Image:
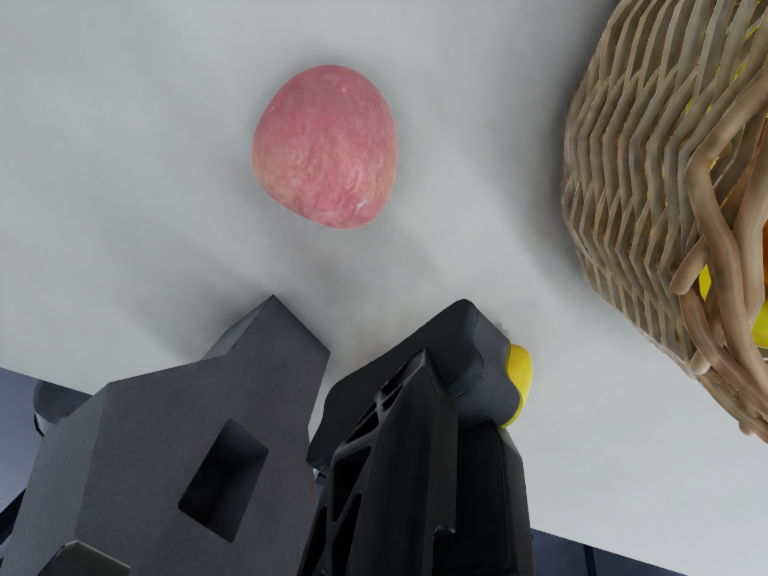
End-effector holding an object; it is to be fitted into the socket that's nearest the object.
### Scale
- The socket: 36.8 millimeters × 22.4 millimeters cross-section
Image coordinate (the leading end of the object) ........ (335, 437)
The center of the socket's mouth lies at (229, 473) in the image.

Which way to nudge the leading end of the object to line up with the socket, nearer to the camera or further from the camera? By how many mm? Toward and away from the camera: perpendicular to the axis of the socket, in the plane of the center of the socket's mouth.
18 mm nearer
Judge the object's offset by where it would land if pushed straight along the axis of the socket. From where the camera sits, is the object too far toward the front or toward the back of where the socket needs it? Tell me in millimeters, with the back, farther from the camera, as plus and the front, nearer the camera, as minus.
+18 mm
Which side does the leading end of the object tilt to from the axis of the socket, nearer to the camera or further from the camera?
Further
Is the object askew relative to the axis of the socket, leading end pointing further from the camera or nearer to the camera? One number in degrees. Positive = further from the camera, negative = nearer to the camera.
+11
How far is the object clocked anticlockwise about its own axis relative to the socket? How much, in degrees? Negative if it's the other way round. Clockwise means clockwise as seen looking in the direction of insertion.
+1
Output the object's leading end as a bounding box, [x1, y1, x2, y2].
[301, 391, 363, 491]
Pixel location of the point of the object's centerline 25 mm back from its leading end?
(383, 410)
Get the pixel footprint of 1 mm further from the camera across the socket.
2.5
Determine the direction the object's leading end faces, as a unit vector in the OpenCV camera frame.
[-0.69, 0.55, 0.47]
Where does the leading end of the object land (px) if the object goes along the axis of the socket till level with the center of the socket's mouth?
(273, 472)
